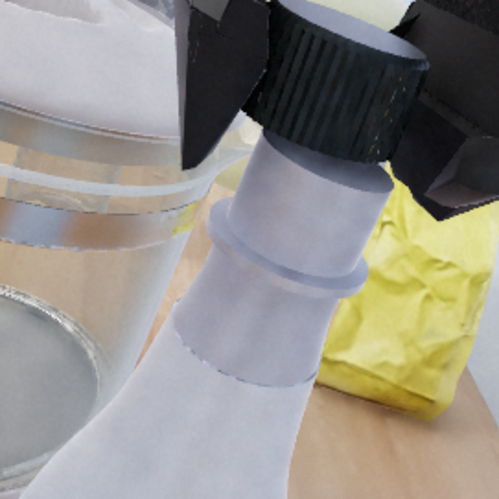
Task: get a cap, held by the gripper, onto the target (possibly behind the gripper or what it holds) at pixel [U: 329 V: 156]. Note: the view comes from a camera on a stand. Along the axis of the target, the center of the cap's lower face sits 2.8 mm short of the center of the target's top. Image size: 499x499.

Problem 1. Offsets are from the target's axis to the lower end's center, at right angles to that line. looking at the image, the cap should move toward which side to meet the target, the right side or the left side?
the right side
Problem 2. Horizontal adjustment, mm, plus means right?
4.7 mm
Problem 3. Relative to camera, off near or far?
Far
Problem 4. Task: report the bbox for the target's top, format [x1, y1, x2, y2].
[263, 122, 393, 193]
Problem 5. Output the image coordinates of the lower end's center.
[315, 125]
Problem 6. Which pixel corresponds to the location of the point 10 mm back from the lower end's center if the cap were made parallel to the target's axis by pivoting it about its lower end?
[337, 76]
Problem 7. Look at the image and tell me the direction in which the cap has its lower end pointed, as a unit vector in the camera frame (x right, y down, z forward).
[-0.37, 0.88, 0.30]
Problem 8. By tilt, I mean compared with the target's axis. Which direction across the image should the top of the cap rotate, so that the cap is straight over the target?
Right
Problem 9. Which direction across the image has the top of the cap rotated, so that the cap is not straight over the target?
Left
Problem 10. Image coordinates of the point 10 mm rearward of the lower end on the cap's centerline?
[334, 75]
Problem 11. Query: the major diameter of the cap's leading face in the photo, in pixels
170 px
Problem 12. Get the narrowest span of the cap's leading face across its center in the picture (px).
45 px
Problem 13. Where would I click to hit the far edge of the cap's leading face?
[325, 106]
